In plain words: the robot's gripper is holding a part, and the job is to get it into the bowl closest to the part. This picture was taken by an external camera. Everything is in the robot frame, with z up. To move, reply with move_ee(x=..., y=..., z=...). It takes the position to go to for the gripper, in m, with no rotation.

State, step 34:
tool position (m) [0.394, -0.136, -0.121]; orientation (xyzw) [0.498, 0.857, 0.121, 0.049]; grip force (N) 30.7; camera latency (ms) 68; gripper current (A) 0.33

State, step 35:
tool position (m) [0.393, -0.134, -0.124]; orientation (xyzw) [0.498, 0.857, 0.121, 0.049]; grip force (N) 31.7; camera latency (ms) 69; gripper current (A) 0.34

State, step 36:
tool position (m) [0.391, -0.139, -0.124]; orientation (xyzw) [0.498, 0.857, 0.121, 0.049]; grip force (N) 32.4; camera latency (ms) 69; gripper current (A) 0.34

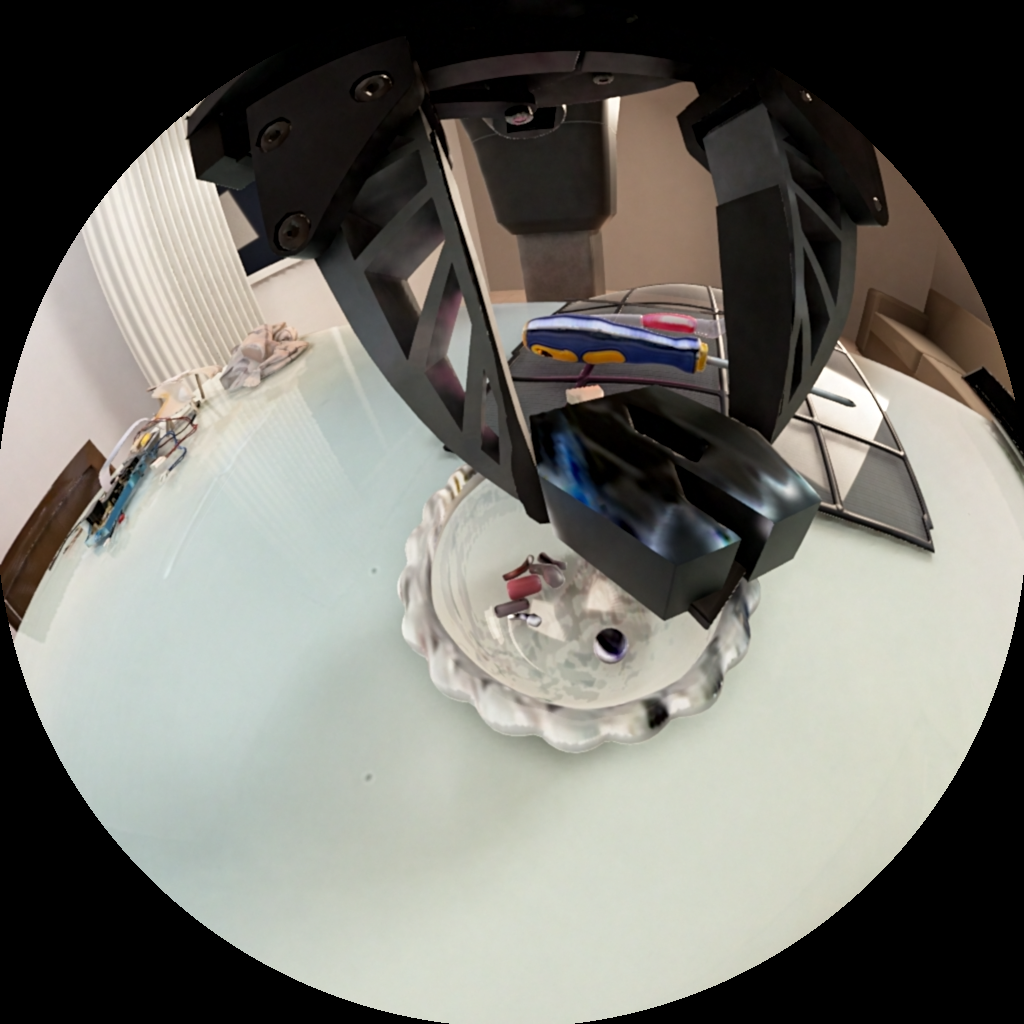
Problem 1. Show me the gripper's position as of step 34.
[0.394, -0.136, -0.121]

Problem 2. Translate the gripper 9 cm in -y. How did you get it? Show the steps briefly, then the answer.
Now at [0.391, -0.139, -0.124]
Move by [0.000, -0.090, 0.000]
x: 0.391 + 0.000 = 0.391
y: -0.139 - 0.090 = -0.229
z: -0.124 + 0.000 = -0.124
Answer: move_ee(x=0.391, y=-0.229, z=-0.124)

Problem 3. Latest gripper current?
0.34 A
